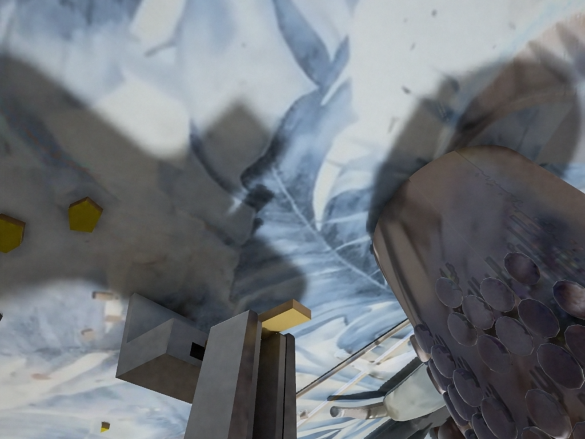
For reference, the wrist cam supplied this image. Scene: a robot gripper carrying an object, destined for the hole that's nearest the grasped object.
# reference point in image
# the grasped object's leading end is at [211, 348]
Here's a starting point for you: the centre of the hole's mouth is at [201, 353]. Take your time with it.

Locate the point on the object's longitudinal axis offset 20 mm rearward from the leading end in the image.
[247, 333]
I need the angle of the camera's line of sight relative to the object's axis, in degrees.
43
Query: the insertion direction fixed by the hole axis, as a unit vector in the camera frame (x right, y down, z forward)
[-0.76, 0.46, 0.47]
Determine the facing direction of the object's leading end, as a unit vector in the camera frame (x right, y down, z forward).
[-0.76, 0.44, 0.48]
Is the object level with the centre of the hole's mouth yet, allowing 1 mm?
no
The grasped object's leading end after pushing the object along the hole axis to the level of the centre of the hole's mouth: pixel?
[207, 350]
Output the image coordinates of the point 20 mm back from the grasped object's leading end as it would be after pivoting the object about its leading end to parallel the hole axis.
[247, 332]
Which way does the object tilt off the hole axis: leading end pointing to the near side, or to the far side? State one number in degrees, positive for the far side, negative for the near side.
+1
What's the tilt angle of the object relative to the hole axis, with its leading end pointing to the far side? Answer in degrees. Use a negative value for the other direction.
+1
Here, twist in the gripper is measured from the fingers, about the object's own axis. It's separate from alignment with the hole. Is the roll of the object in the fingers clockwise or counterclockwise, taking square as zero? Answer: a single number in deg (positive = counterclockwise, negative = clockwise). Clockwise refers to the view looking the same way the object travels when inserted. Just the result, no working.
0
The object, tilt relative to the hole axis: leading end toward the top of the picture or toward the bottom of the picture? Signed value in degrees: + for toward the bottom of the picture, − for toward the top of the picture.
-1
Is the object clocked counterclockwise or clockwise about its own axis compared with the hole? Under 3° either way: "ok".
ok
